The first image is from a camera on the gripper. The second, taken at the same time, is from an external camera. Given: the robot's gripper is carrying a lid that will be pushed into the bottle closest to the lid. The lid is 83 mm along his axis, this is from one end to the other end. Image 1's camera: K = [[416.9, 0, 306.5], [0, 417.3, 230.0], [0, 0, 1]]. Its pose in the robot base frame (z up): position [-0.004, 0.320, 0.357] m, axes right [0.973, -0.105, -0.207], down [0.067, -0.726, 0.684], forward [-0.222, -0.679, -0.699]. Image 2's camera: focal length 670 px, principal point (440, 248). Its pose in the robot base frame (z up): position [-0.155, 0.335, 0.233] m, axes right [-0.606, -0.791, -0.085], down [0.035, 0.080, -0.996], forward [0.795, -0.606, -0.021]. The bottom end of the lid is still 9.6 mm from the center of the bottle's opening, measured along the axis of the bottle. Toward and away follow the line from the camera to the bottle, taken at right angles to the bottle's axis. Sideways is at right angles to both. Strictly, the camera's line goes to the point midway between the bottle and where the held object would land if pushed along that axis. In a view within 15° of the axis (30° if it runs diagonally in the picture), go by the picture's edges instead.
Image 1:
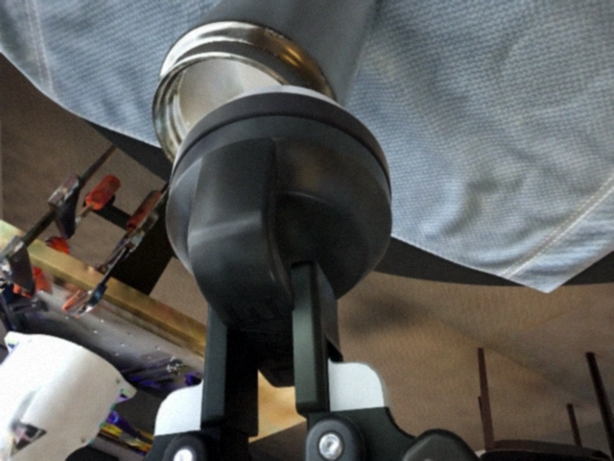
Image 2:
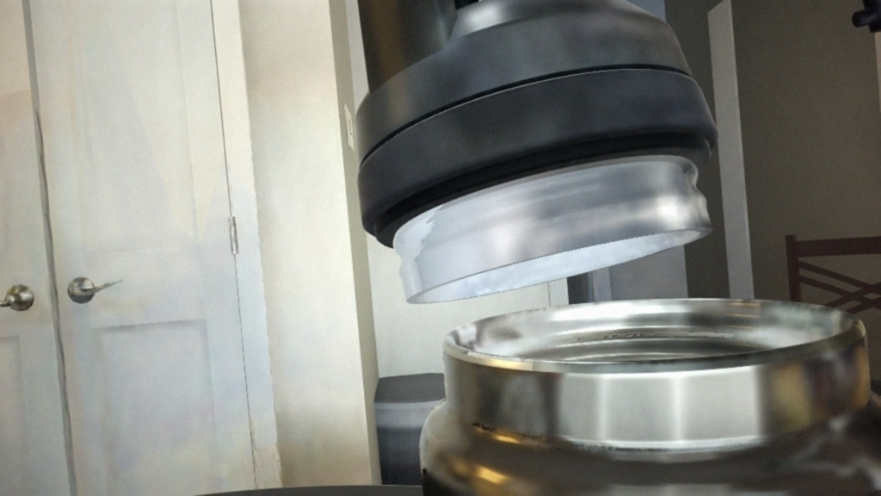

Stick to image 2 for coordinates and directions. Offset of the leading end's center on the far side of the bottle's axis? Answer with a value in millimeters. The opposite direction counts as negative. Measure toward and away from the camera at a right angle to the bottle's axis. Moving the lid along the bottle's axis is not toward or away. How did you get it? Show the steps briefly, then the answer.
Image 2: leading end at (554, 270), bottle at (634, 322)
Image 1: leading end at (284, 165), bottle at (234, 141)
Let g be the gap along the axis, d the offset away from image 2's camera, and s the offset to the right in image 2
s ≈ -15.1 mm
In image 2 it looks 12.2 mm out along the axis: 0.99 g + 0.15 d + 0.01 s = 12.2
In image 1 it looks 21.7 mm across the axis (right is positive): 0.98 d - 0.19 s = 21.7
Solving: g = 9.6 mm, d = 19.2 mm
Answer: 19.2
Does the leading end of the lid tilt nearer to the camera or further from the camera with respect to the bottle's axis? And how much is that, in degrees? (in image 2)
nearer, 8°
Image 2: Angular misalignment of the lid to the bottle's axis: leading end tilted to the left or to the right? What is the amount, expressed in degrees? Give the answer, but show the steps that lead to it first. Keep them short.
Leading end at (554, 270)
50 mm back along its center line: (503, 63)
If it were straight, that would be at (536, 45)
The difference has a component of 36.6 px to the left
At about 4.43 px/mm, that's 36.6 / 4.43 = 8.3 mm
Its back end leans asin(8.3 / 50) = 10° that way, so its leading end points to the right
Answer: right, 10°
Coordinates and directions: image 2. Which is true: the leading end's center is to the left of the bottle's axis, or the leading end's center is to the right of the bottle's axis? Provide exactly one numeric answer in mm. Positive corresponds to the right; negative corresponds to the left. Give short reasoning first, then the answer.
Leading end at (554, 270), bottle at (634, 322)
Gap along the axis ≈ 9.6 mm
Pushed straight in, it lands at (557, 313)
Its miss has a component of 74.8 px to the left
Scale that way ≈ 4.95 px/mm
Offset = 74.8 / 4.95 = 15.1 mm
Answer: -15.1
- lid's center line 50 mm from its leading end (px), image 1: (278, 254)
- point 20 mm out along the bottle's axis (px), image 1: (217, 168)
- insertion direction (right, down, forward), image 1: [0.21, -0.68, 0.70]
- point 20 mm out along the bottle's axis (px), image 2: (625, 217)
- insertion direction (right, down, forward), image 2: [0.08, 1.00, 0.02]
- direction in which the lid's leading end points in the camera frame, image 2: [0.21, 0.97, -0.15]
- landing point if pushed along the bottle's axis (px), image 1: (289, 152)
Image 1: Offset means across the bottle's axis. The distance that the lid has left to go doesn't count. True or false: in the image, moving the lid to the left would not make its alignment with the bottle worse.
True
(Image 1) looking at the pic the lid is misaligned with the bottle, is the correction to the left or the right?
to the left
